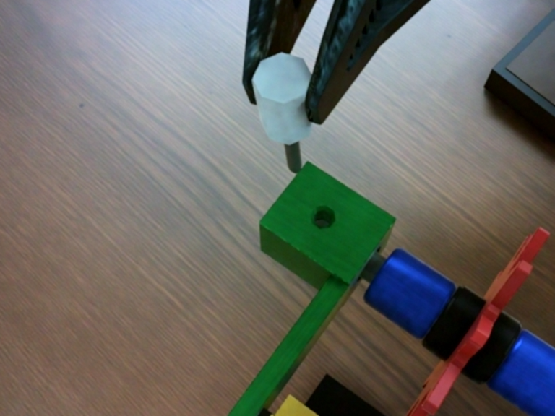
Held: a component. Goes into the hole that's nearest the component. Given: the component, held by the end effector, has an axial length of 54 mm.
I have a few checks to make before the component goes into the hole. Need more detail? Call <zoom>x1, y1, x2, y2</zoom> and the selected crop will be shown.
<zoom>230, 90, 380, 240</zoom>
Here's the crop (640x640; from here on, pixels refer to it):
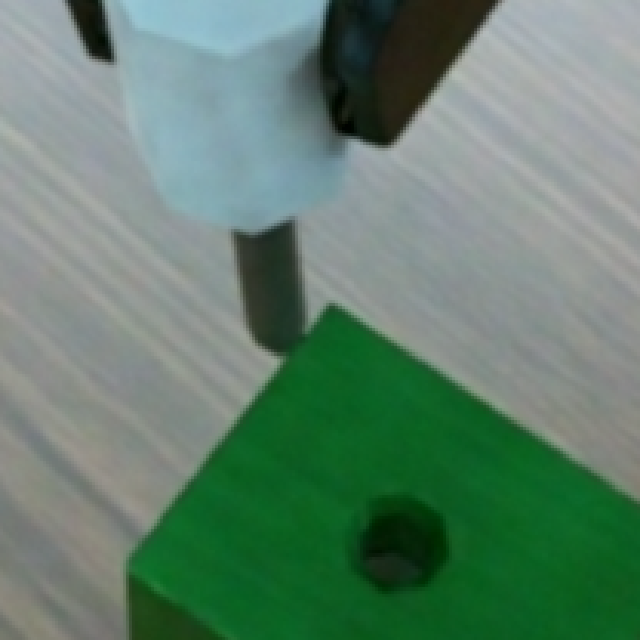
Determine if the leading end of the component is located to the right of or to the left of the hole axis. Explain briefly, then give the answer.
Leading end at (280, 347), hole at (395, 542)
Gap along the axis ≈ 19.8 mm
Pushed straight in, it lands at (275, 454)
Its miss has a component of 128.6 px left
Scale that way ≈ 12.86 px/mm
Offset = 128.6 / 12.86 = 10.0 mm
Answer: left
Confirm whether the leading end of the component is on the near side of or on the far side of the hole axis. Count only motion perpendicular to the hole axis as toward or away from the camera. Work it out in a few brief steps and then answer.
Leading end at (280, 347), hole at (395, 542)
Gap along the axis ≈ 19.8 mm
Pushed straight in, it lands at (275, 454)
Its miss has a component of 75.6 px to the far side
Scale that way ≈ 11.94 px/mm
Offset = 75.6 / 11.94 = 6.3 mm
Answer: far side
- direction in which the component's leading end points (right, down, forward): [0.08, 0.39, 0.92]
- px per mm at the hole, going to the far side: 12.1
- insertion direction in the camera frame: [0.00, 0.38, 0.93]
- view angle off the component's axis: 26°
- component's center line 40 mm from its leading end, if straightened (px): (295, 74)
